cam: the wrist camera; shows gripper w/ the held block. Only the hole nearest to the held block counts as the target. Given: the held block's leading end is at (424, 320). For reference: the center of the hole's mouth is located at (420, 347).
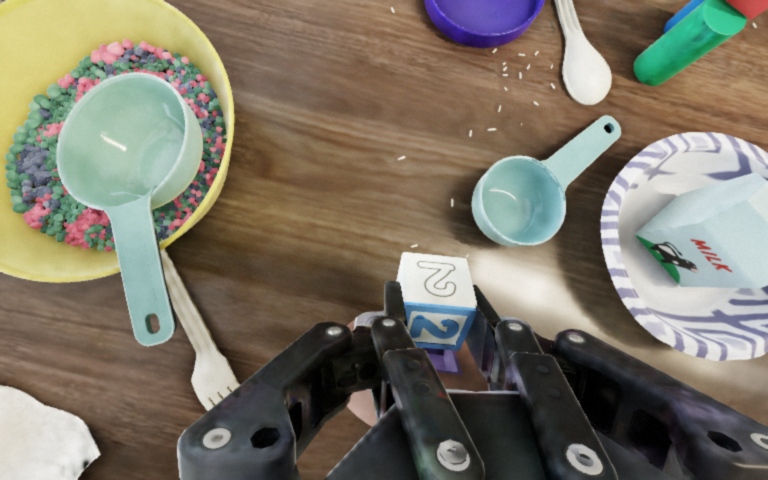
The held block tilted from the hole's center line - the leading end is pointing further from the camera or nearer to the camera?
further

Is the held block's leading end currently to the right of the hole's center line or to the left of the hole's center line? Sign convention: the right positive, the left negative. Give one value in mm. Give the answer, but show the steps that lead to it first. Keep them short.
Leading end at (424, 320), hole at (420, 347)
Gap along the axis ≈ 14.6 mm
Pushed straight in, it lands at (419, 347)
Its miss has a component of 0.8 px to the left
Scale that way ≈ 2.05 px/mm
Offset = 0.8 / 2.05 = 0.4 mm
So: -0.4

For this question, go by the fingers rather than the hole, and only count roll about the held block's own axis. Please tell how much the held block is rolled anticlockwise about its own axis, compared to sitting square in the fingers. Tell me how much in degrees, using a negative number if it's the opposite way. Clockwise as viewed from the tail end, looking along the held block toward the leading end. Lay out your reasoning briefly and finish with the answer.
Across its leading end, its midline runs from (393, 318) to (455, 323)
Square in the fingers, that would run from (393, 318) to (455, 322)
So it's rolled about 1° clockwise
So: -1

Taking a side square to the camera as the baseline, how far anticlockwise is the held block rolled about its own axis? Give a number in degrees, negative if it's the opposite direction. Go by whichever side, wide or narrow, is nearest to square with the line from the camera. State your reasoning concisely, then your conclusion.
Across its leading end, its midline runs from (393, 318) to (455, 323)
Square to the camera, that would run from (395, 310) to (455, 331)
So it's rolled about 18° anticlockwise
So: 18

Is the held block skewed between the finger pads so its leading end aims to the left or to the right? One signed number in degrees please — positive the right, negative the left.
-3

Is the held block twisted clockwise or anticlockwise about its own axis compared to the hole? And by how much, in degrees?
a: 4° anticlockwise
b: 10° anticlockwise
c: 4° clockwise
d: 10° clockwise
a

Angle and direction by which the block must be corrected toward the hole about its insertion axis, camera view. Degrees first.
4° clockwise

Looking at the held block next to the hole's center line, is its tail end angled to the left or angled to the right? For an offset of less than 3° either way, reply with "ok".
right
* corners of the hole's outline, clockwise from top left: (388, 327), (447, 335), (458, 372), (388, 362)
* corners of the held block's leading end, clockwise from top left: (393, 293), (451, 298), (460, 351), (394, 346)
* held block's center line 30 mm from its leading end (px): (438, 278)
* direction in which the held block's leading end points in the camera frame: [-0.12, 0.76, 0.64]
